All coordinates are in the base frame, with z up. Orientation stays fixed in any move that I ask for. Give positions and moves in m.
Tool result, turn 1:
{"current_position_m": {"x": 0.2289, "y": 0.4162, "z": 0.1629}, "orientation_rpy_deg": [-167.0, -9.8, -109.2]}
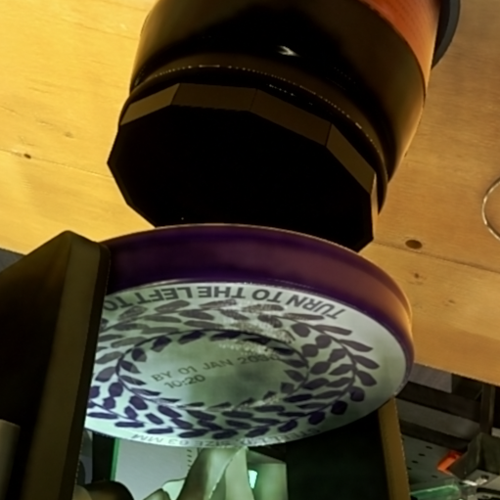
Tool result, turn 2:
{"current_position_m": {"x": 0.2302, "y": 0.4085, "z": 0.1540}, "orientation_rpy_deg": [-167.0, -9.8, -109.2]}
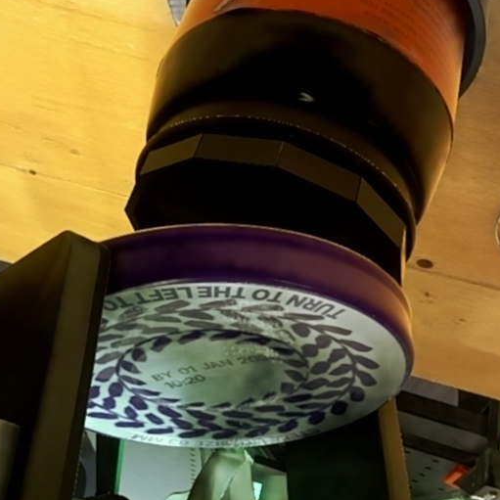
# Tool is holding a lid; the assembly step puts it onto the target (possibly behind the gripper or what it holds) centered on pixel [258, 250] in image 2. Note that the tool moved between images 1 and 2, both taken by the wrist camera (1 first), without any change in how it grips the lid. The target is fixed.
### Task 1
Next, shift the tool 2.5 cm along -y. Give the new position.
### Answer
{"x": 0.2302, "y": 0.3835, "z": 0.1540}
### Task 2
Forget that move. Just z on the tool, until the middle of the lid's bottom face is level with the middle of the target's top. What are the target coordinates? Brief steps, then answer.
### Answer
Now at {"x": 0.2302, "y": 0.4085, "z": 0.1540}
Move by {"x": 0.0000, "y": 0.0000, "z": -0.0249}
x: 0.2302 + 0.0000 = 0.2302
y: 0.4085 + 0.0000 = 0.4085
z: 0.1540 - 0.0249 = 0.1291
So: {"x": 0.2302, "y": 0.4085, "z": 0.1291}
